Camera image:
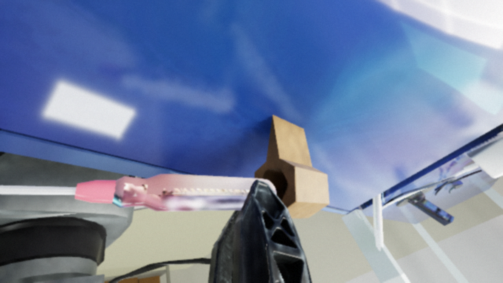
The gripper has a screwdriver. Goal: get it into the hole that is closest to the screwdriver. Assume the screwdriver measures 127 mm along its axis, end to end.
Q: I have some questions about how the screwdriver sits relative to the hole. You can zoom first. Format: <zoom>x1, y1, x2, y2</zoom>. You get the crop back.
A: <zoom>160, 103, 340, 283</zoom>
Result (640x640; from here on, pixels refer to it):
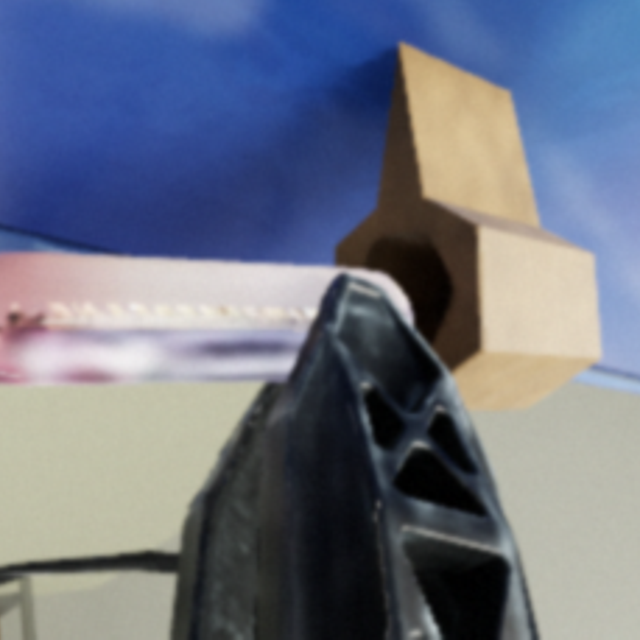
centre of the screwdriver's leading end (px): (391, 324)
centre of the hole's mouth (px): (400, 292)
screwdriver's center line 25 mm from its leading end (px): (259, 322)
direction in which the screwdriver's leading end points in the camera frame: [0.82, 0.15, 0.56]
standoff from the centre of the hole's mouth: 2 mm
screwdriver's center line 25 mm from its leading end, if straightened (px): (274, 314)
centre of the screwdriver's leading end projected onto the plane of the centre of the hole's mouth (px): (397, 325)
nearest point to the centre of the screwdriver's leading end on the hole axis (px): (393, 292)
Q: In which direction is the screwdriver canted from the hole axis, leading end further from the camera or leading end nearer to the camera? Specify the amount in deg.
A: nearer, 8°
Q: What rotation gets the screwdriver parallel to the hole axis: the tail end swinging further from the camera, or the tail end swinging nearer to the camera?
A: nearer
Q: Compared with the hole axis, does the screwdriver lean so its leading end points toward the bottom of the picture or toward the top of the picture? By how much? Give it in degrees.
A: up, 3°
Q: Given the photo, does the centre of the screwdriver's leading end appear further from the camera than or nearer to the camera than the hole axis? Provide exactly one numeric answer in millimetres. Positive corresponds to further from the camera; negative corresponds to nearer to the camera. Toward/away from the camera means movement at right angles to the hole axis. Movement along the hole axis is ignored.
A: 0
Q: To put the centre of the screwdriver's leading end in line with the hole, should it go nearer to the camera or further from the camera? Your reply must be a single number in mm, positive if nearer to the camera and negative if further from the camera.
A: 0
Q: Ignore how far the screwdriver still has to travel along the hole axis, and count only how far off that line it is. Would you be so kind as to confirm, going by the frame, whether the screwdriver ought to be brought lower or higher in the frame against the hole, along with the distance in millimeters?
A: Higher, 5 mm
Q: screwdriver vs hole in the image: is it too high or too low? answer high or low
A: low
